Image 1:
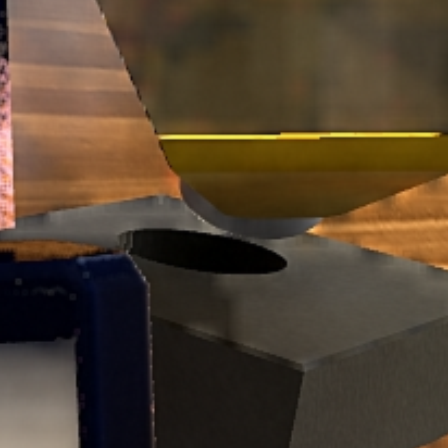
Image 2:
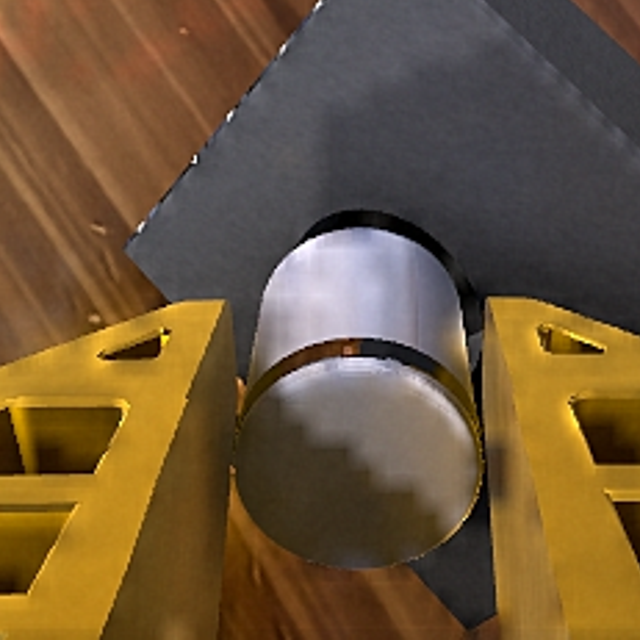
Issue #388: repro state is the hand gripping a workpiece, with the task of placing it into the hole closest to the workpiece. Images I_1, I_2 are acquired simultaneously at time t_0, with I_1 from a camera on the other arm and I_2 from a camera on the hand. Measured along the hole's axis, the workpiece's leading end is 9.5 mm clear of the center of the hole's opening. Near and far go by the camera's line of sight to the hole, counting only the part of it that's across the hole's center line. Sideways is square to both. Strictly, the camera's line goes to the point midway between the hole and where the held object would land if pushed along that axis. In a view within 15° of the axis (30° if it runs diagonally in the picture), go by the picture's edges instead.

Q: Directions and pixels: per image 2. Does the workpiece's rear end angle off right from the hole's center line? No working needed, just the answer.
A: yes
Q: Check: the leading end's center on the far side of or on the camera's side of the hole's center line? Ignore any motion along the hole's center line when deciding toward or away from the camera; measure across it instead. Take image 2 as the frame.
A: camera's side
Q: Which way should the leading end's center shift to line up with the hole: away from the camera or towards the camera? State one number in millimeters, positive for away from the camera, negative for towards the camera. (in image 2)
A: 5.9
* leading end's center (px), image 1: [252, 195]
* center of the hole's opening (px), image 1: [200, 250]
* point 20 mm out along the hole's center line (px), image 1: [222, 118]
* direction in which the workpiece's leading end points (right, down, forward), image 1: [-0.02, 0.73, 0.68]
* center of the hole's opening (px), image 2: [381, 307]
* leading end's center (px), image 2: [360, 312]
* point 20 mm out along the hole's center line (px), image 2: [300, 415]
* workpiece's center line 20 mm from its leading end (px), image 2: [358, 456]
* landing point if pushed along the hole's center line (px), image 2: [395, 267]
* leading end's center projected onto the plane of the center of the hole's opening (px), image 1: [241, 258]
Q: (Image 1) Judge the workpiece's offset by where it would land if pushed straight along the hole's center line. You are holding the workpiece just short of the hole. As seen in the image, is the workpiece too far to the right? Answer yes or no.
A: Yes
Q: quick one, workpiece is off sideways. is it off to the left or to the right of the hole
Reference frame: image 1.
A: to the right
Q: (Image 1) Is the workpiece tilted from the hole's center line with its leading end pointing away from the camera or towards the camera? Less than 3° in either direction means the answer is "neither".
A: away
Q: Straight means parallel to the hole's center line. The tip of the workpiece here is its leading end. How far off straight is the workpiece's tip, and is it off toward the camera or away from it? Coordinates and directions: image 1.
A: 25°, away from the camera
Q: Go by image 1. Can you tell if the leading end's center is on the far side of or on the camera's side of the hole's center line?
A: camera's side
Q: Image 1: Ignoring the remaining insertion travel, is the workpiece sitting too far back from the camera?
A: No.
